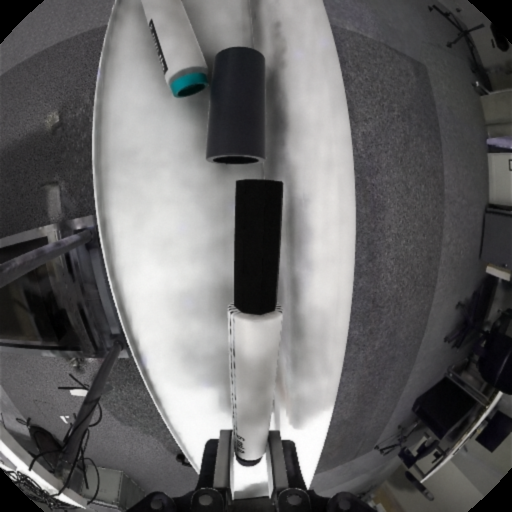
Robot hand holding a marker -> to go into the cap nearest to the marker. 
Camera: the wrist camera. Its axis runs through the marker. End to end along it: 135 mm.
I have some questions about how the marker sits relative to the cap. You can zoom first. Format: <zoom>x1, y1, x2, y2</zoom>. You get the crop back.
<zoom>150, 90, 410, 350</zoom>
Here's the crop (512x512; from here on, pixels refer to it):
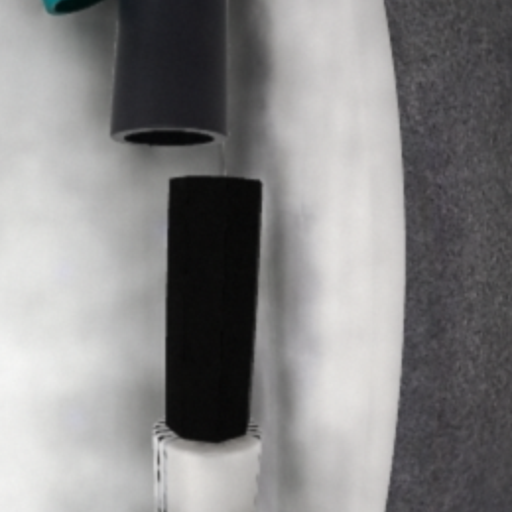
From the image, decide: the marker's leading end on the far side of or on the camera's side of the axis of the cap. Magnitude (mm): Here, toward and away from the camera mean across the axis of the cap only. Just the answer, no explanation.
Camera's side, 11 mm
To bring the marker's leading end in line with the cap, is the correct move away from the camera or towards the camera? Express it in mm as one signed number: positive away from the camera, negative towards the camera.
+11
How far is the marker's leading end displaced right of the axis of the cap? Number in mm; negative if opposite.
+8
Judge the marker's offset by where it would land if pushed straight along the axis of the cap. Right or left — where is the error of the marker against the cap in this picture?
Right
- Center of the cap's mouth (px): [169, 136]
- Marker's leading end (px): [216, 180]
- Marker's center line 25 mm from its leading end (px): [210, 347]
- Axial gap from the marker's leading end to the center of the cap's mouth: 8 mm
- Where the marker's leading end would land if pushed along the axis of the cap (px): [218, 124]
